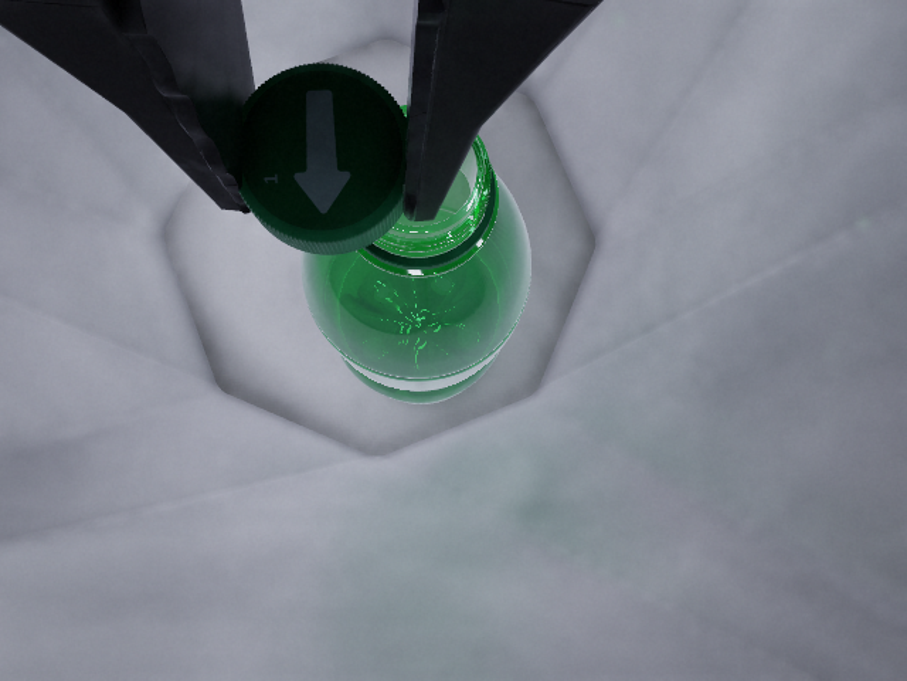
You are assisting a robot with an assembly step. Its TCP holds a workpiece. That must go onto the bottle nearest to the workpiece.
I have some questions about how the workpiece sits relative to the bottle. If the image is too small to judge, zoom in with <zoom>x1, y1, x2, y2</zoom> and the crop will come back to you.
<zoom>140, 0, 610, 470</zoom>
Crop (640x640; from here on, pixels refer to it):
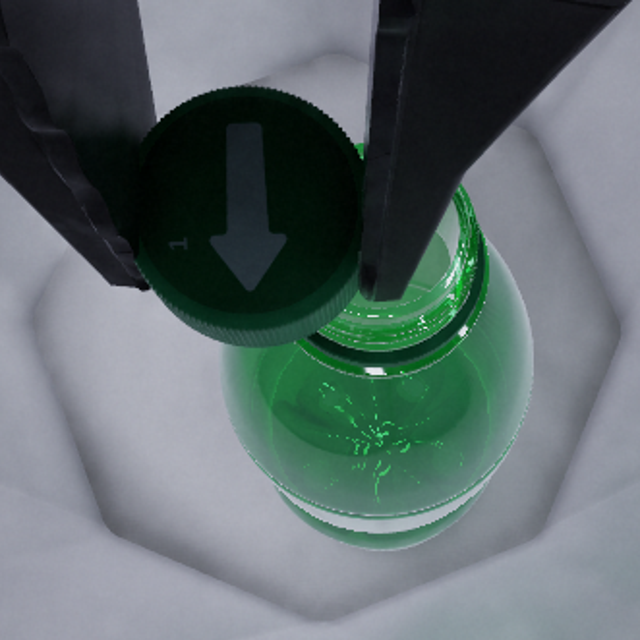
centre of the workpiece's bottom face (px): (257, 232)
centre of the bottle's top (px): (377, 228)
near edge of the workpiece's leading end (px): (273, 347)
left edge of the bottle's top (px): (283, 240)
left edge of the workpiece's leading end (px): (139, 247)
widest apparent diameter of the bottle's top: 188 px
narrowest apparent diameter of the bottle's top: 177 px
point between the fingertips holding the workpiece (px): (253, 306)
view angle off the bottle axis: 21°
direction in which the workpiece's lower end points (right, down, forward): [-0.06, 0.06, 1.00]
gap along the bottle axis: 3.9 mm
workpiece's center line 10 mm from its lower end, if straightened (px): (248, 201)
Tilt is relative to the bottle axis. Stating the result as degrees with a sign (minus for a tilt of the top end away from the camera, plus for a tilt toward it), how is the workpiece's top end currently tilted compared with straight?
+6°
